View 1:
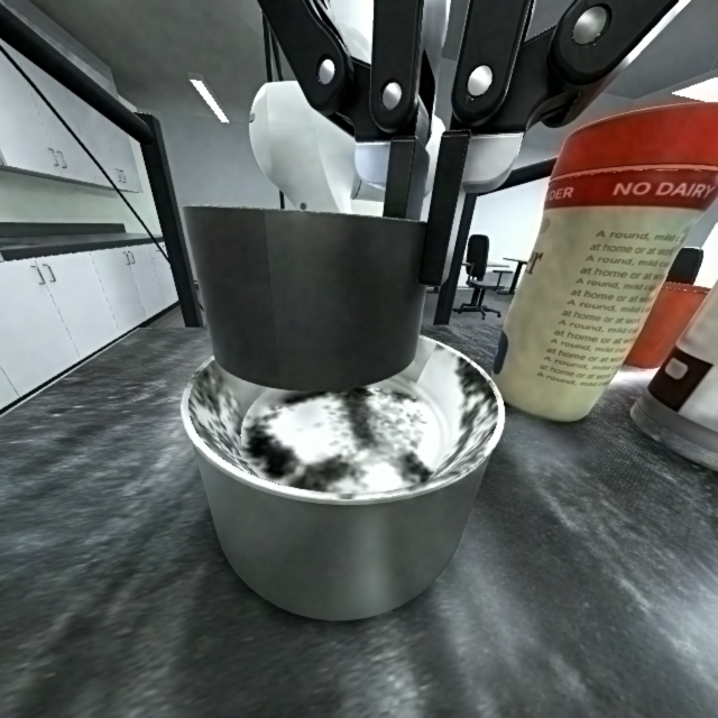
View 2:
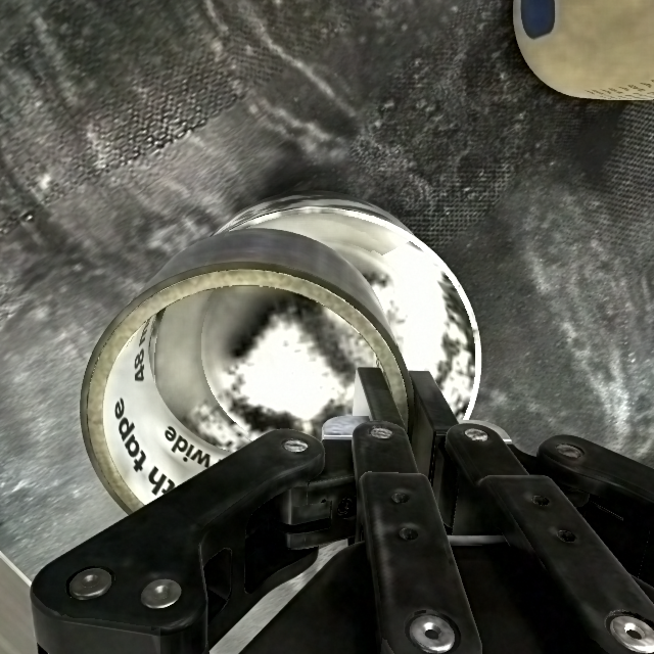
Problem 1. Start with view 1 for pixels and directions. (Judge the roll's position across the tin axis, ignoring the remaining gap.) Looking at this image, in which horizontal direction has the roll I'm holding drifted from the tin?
To the left.
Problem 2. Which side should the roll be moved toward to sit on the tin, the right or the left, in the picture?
right
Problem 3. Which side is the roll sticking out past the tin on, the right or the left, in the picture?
left
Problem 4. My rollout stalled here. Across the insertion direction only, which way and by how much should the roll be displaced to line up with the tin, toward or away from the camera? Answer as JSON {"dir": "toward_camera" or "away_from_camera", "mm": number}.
{"dir": "toward_camera", "mm": 17}
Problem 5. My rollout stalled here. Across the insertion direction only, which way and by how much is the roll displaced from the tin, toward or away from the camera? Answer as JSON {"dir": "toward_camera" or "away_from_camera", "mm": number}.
{"dir": "away_from_camera", "mm": 17}
